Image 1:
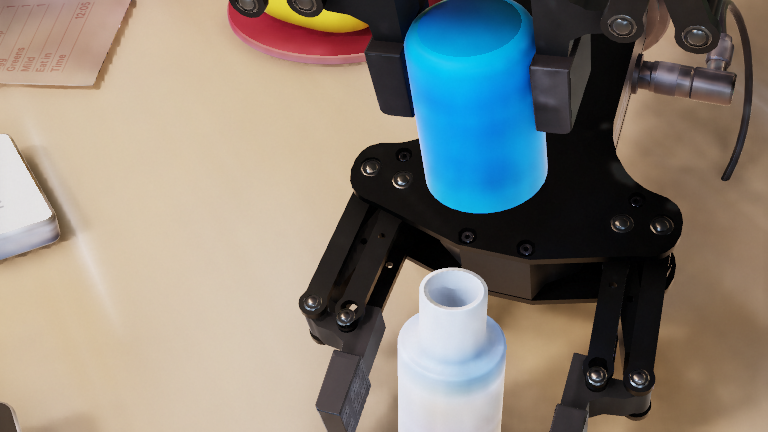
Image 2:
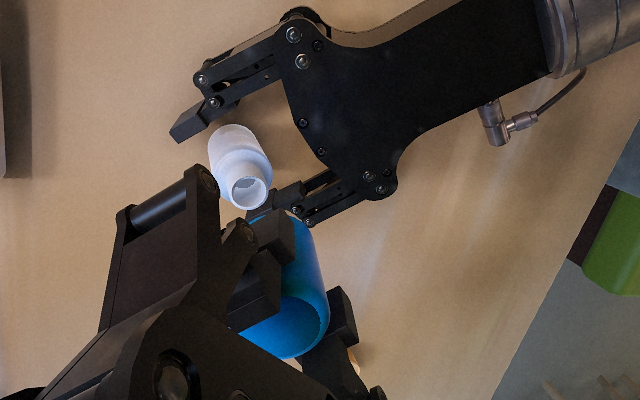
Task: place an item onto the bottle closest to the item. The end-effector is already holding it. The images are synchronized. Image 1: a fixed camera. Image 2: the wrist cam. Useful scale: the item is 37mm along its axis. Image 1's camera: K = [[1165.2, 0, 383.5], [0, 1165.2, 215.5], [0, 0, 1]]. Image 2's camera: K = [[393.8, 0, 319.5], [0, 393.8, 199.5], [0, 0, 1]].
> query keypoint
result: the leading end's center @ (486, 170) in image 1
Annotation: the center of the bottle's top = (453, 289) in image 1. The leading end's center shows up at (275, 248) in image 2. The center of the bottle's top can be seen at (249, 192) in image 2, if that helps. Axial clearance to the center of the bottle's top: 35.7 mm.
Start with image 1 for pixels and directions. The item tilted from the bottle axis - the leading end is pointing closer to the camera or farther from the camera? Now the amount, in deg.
farther, 6°
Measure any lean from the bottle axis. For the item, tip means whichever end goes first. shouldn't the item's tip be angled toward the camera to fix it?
yes
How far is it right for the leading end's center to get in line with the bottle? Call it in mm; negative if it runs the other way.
-6.1
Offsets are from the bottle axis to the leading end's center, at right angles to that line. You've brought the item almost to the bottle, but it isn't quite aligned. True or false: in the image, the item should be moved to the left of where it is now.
True
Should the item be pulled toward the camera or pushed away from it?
pushed
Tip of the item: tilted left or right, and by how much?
Right by 7°
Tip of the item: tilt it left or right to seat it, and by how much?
Left by 7°
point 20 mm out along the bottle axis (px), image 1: (455, 222)
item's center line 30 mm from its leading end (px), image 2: (279, 307)
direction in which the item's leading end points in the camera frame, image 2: [-0.14, -0.42, 0.90]
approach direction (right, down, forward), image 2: [-0.30, -0.42, 0.86]
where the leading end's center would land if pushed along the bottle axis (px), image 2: (258, 203)
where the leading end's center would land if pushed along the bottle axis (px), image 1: (479, 295)
